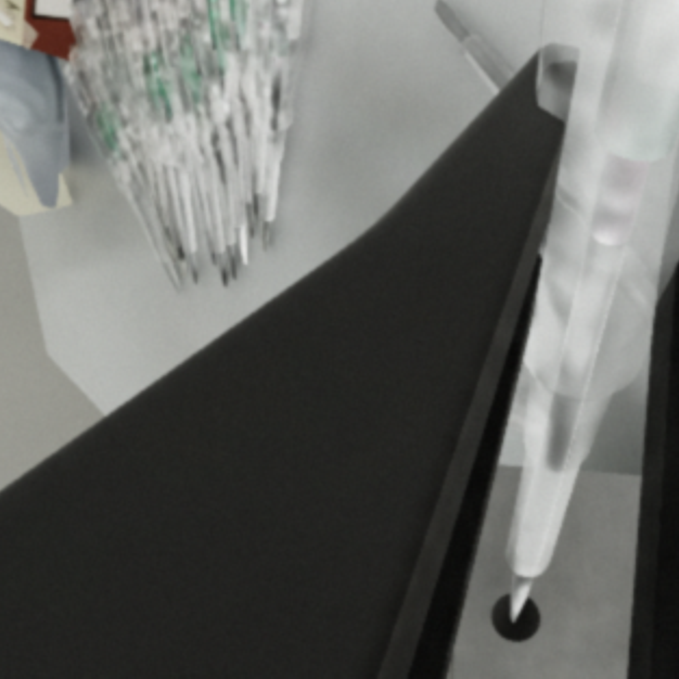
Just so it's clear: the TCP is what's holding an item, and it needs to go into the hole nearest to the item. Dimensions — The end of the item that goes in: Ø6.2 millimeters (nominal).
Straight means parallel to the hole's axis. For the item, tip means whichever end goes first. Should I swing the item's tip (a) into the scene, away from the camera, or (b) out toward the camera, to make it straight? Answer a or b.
b
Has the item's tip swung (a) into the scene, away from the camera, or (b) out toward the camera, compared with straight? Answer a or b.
a
